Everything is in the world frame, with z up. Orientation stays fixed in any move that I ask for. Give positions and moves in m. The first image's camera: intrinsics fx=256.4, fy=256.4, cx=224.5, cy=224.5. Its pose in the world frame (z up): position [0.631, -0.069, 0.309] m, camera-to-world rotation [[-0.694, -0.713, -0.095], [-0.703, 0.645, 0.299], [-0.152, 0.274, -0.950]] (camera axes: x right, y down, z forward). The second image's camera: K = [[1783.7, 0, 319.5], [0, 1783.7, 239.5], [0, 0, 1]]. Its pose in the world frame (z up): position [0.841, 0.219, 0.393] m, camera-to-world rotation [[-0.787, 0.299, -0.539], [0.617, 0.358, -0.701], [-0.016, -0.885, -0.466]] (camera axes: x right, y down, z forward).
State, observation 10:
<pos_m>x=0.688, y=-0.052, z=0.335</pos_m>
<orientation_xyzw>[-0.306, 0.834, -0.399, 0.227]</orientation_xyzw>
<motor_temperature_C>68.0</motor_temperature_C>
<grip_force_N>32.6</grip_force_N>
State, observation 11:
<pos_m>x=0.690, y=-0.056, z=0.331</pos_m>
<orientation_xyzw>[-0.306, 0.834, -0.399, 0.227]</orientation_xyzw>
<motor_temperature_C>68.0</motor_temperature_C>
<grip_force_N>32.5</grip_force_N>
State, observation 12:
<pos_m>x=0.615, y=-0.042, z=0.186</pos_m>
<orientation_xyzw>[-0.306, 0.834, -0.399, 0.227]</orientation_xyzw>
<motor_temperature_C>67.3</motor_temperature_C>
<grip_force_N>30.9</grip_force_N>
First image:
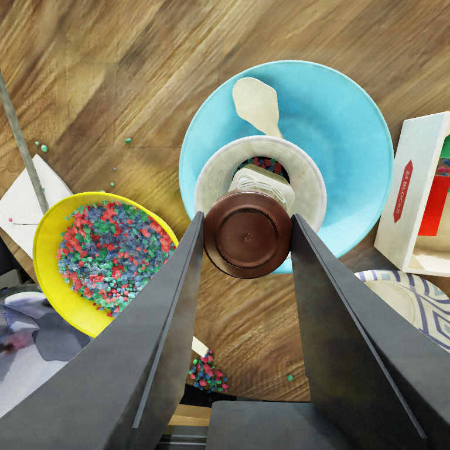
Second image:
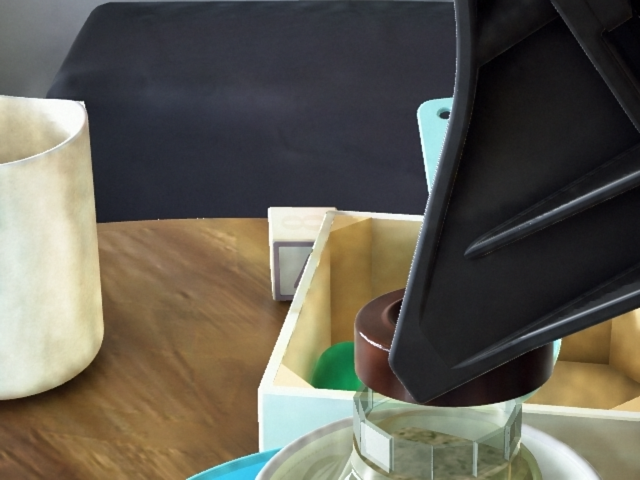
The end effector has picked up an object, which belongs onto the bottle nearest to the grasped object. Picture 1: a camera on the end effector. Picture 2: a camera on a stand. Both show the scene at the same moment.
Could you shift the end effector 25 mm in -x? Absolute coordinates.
x=0.590, y=-0.042, z=0.186
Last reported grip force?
30.9 N
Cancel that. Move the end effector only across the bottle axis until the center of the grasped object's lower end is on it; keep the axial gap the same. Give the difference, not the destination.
x=0.000, y=-0.005, z=0.000
